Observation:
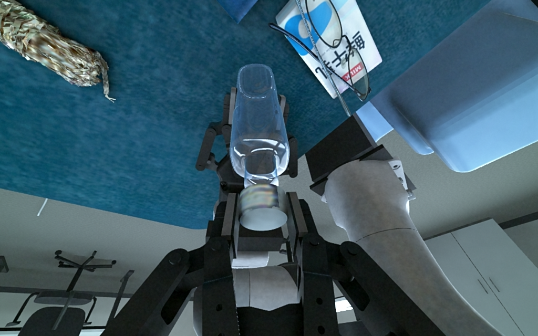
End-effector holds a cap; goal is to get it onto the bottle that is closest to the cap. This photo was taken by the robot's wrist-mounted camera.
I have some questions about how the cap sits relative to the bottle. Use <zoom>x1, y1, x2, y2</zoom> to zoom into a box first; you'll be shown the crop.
<zoom>220, 130, 320, 230</zoom>
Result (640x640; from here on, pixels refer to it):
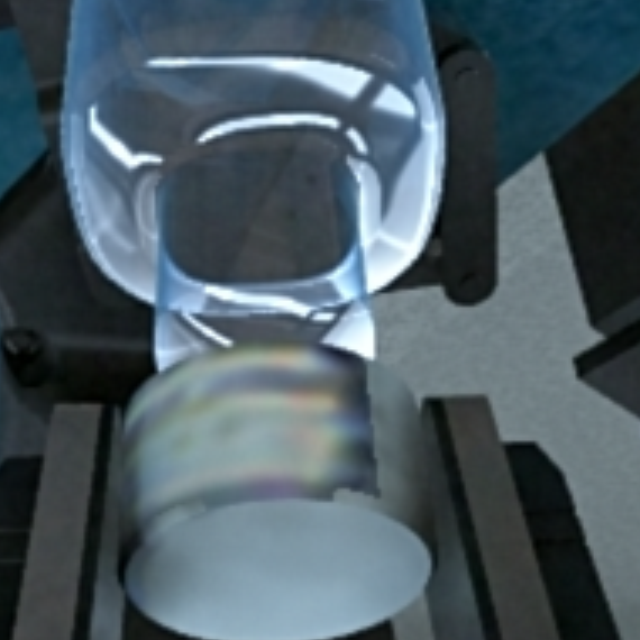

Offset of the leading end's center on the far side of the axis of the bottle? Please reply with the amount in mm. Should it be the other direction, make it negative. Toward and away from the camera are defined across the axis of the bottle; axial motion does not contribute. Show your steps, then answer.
Leading end at (272,430), bottle at (265,356)
Gap along the axis ≈ 8.3 mm
Pushed straight on, it lands at (269,371)
Its miss has a component of 14.9 px away from the camera
Scale that way ≈ 5.13 px/mm
Offset = 14.9 / 5.13 = 2.9 mm
So: 2.9
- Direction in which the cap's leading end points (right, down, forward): [-0.07, -0.75, 0.65]
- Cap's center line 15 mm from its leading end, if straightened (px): (278,550)
